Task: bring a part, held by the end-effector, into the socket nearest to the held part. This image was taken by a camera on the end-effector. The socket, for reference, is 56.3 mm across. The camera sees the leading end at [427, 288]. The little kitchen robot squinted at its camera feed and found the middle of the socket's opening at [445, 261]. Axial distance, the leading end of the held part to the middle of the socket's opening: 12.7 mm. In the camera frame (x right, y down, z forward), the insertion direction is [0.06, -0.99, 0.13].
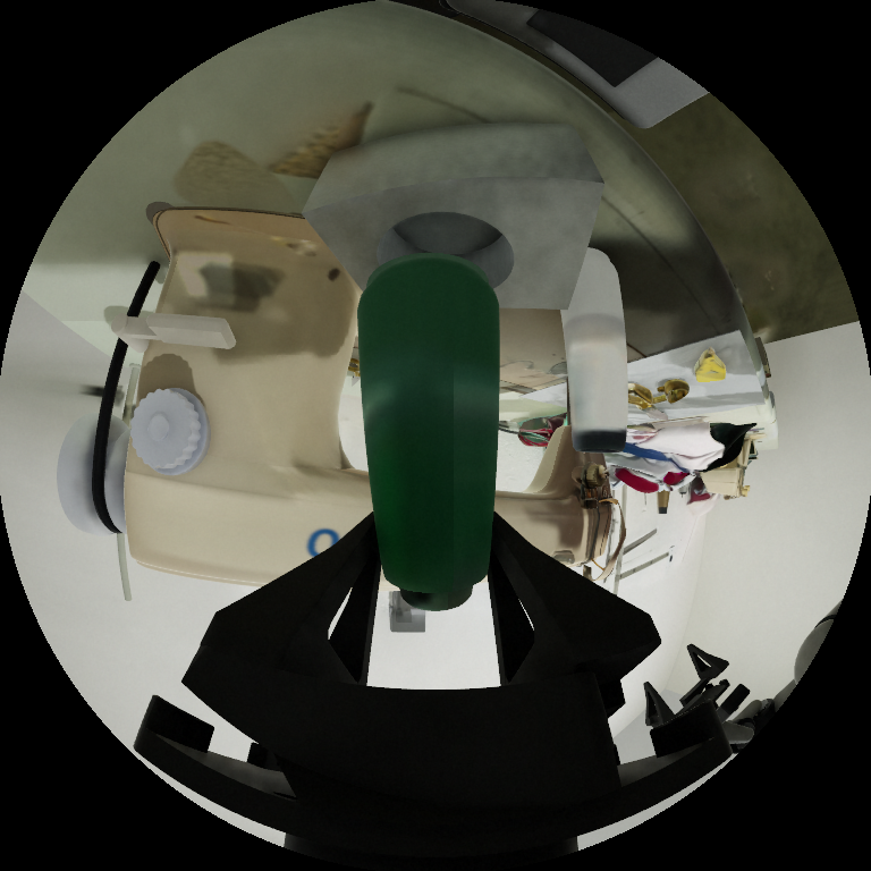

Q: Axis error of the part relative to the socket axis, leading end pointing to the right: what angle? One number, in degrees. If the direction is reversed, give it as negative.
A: -6
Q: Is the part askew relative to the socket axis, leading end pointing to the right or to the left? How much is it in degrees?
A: Left, 6 degrees
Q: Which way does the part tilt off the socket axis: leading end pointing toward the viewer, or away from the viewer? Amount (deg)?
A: Toward, 4 degrees
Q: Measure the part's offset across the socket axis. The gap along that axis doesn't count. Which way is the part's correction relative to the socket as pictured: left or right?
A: Right
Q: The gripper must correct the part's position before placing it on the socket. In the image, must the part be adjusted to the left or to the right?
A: To the right
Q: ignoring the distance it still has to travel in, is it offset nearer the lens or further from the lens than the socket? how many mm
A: further from the lens, 3.1 mm
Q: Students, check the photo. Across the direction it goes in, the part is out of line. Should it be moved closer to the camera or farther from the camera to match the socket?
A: Closer
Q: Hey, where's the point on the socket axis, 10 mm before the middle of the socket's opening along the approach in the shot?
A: [444, 280]
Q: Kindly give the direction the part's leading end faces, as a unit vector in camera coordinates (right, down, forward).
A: [-0.03, -1.00, 0.06]
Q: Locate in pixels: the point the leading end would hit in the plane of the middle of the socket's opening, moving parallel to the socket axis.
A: [430, 265]
